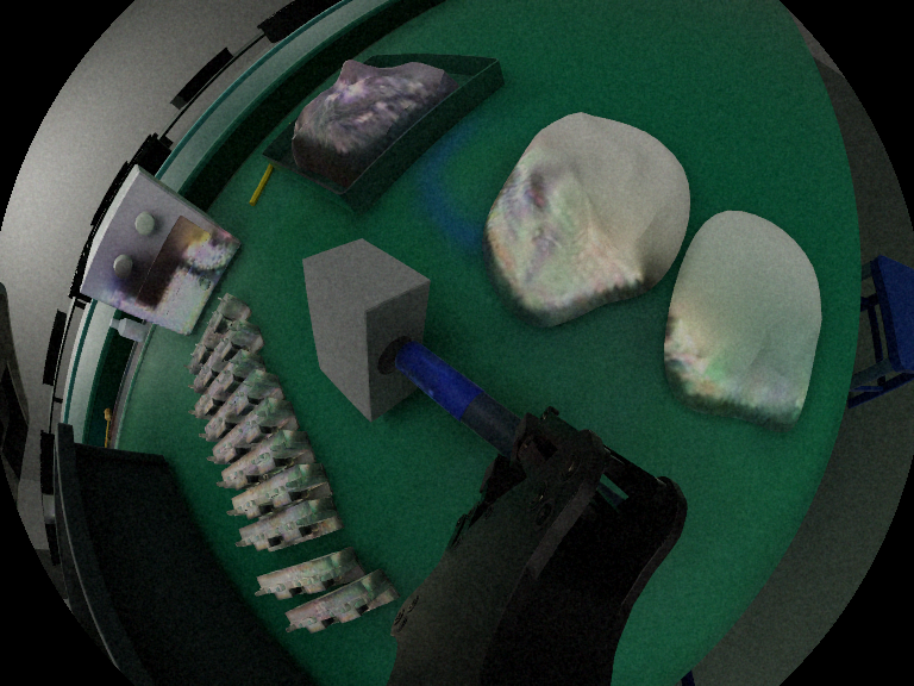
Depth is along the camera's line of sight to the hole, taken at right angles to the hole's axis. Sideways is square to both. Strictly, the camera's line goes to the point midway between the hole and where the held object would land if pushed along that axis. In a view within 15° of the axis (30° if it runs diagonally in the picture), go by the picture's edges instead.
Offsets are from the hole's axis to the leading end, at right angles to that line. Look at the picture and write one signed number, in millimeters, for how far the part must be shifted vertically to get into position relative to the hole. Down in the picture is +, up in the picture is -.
+4.0 mm
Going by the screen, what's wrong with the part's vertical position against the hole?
It's high
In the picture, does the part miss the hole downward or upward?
It misses upward in the picture.
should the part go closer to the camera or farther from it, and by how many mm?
closer to the camera, 1.8 mm
